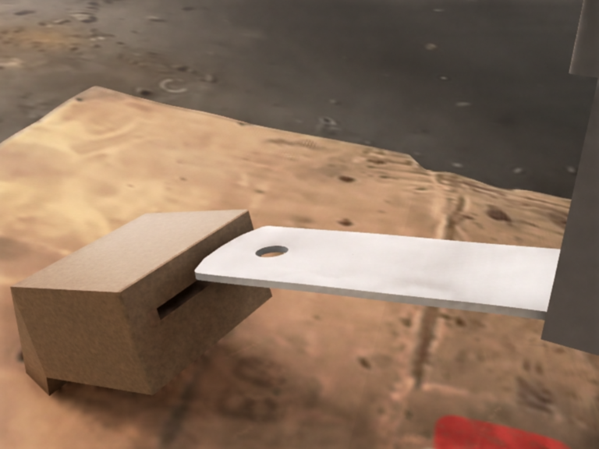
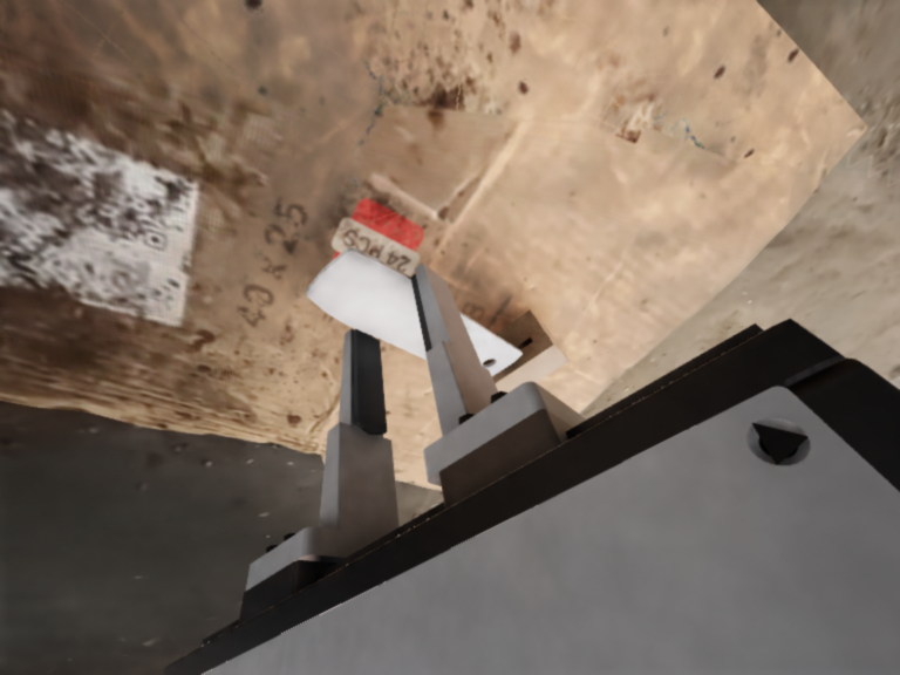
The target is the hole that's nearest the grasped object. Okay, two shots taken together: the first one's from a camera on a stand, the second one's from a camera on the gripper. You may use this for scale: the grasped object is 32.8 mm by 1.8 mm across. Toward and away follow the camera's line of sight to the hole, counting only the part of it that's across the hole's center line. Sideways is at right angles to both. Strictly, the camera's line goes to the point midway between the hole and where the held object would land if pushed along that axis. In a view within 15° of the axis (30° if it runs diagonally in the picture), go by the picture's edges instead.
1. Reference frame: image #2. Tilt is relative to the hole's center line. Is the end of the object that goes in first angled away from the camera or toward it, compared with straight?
toward
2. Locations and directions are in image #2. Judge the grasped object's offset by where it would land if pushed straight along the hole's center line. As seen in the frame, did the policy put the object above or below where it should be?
Below
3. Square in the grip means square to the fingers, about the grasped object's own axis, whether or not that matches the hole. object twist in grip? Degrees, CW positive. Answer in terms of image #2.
+1.8°
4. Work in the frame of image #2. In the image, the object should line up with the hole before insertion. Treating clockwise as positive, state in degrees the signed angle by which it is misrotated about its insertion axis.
+3.4°
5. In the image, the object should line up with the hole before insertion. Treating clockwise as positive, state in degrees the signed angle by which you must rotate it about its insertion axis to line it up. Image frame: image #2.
-3.4°
